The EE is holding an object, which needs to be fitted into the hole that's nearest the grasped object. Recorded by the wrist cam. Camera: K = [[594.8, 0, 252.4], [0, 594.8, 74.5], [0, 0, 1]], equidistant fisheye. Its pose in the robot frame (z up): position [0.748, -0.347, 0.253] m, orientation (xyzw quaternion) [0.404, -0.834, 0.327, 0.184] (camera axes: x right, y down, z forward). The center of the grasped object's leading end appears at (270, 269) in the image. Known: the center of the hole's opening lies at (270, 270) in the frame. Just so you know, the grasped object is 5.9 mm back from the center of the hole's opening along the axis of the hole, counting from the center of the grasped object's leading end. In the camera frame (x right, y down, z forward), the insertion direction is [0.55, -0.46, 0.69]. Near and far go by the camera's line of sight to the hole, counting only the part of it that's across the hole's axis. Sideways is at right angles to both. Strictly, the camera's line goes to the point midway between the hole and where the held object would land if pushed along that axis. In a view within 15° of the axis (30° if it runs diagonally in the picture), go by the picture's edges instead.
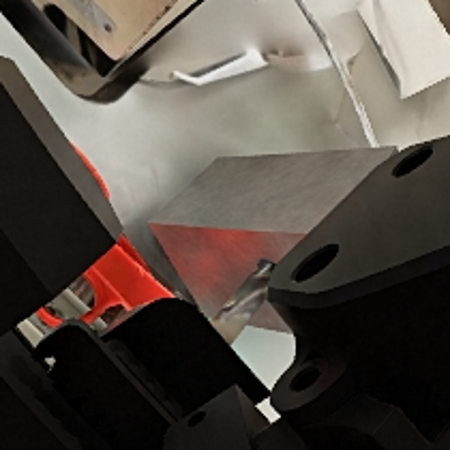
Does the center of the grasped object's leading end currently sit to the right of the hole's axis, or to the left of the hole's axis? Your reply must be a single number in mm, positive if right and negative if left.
0
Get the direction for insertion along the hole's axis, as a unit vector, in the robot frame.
[0.00, -1.00, 0.00]
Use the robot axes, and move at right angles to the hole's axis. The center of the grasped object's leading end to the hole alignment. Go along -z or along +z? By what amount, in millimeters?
9 mm -z
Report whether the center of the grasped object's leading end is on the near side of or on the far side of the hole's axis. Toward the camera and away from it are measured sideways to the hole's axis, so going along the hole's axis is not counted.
Near side
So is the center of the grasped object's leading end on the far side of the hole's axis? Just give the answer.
No
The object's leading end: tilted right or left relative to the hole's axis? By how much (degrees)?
2° left
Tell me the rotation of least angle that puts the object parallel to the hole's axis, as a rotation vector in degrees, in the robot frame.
[-9, 0, 2]
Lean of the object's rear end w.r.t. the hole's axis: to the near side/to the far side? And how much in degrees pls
9° to the near side
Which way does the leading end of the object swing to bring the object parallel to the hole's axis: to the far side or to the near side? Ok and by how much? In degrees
9° to the near side
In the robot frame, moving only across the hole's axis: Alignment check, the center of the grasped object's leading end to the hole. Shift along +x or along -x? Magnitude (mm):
4 mm -x
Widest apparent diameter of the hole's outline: 29 px
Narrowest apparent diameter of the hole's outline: 15 px
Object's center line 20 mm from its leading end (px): (243, 304)
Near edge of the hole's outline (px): (275, 264)
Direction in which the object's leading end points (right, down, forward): [0.47, -0.36, 0.80]
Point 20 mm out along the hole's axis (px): (240, 305)
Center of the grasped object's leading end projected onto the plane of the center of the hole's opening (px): (279, 259)
